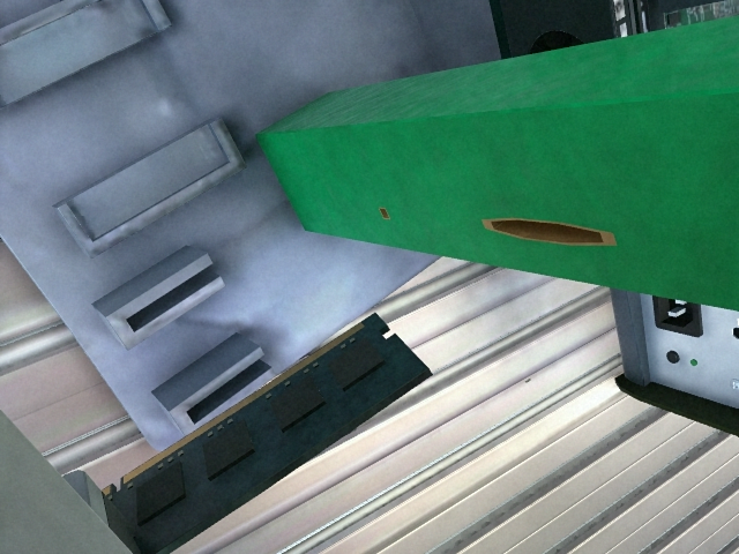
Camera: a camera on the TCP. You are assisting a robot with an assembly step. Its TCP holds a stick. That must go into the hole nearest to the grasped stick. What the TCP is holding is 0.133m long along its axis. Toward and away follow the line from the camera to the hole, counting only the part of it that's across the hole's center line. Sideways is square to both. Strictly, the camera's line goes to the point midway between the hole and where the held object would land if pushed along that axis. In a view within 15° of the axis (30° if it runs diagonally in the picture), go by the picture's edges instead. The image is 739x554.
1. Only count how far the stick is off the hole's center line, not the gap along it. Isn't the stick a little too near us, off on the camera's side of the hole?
No
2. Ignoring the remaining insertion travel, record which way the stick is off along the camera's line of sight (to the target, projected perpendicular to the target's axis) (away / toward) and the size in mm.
Away, 3 mm
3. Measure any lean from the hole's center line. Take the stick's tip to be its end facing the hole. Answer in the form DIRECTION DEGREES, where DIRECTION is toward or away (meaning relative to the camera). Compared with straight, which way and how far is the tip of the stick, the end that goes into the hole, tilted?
toward 14
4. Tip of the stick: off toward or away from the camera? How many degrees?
Toward, 14°
